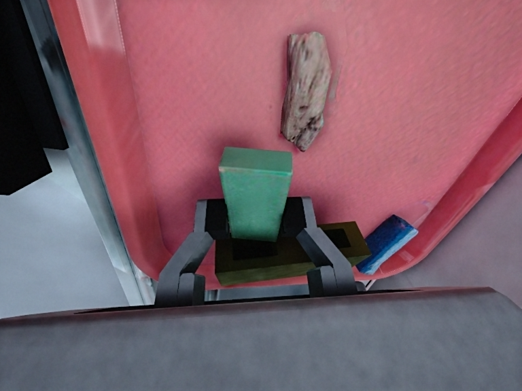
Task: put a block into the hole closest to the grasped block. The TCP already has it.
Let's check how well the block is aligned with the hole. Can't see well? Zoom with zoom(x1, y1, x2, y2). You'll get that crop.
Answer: zoom(190, 150, 330, 290)
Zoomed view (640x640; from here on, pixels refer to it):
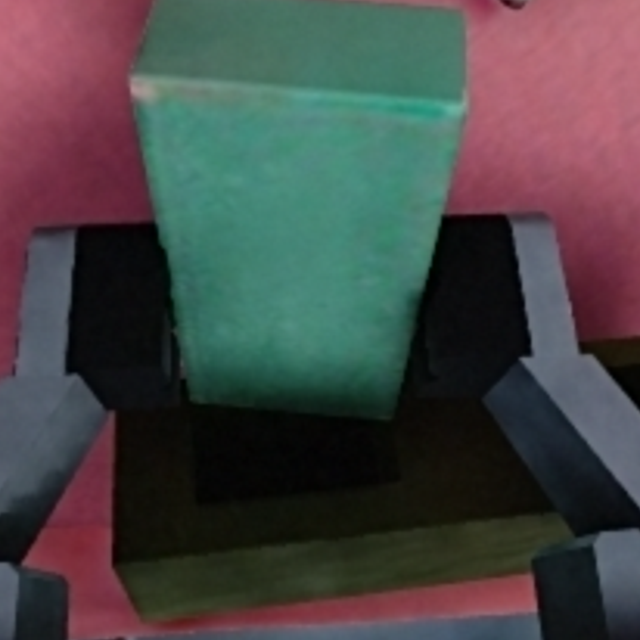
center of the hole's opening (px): (292, 444)
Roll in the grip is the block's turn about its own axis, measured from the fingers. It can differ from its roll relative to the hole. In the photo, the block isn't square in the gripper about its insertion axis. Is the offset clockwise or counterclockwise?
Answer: Clockwise
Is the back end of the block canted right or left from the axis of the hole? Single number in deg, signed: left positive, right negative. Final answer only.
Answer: 1
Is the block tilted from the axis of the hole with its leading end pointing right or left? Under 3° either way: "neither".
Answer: neither
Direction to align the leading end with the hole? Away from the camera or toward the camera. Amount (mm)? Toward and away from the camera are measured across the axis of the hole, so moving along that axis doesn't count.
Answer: toward, 8.4 mm
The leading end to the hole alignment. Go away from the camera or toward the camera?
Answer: toward
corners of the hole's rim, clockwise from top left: (186, 408), (384, 389), (401, 481), (190, 505)
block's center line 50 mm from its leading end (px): (302, 134)
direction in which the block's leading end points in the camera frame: [-0.04, 0.62, 0.78]
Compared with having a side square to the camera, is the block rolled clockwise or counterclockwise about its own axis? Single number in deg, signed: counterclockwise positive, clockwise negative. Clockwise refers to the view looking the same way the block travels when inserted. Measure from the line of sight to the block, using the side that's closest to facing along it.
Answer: -4
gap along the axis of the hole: 6.6 mm
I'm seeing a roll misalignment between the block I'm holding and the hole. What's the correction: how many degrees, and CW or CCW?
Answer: 12° CCW
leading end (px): (295, 371)
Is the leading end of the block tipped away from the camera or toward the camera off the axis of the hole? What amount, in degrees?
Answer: toward, 1°
